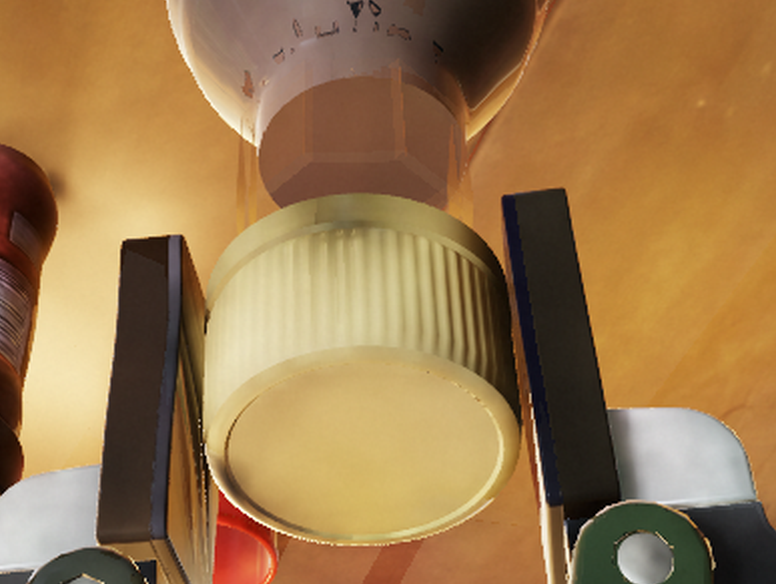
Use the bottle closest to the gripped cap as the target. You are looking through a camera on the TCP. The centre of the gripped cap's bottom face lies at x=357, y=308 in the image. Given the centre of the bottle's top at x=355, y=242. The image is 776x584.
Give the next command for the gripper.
Shift the gripped cap 2.8 mm closer to the camera. Then guide it straight on.
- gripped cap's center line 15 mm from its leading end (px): x=359, y=414
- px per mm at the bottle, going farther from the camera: 6.6
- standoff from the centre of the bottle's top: 7.5 mm
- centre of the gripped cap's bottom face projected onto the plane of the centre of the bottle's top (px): x=355, y=260
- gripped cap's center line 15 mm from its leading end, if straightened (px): x=359, y=413
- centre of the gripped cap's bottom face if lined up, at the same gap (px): x=356, y=289
